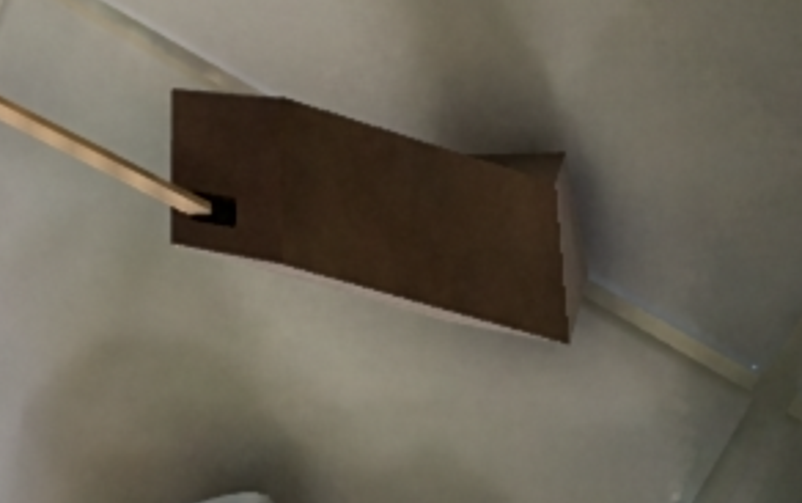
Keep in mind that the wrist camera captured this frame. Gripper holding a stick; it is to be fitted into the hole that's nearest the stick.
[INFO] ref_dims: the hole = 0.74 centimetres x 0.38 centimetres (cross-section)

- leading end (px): [199, 208]
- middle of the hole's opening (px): [212, 208]
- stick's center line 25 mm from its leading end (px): [58, 137]
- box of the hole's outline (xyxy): [190, 190, 236, 227]
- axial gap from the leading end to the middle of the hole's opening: 3 mm
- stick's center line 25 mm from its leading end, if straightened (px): [58, 168]
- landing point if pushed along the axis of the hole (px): [212, 212]
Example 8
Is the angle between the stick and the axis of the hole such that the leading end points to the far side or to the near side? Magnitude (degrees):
near side, 2 degrees
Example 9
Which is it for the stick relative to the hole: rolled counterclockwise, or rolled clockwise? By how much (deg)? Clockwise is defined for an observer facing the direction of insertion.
counterclockwise, 8 degrees
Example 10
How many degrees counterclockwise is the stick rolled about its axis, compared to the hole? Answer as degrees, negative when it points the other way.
8
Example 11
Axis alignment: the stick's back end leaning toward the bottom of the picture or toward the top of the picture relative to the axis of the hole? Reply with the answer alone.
up
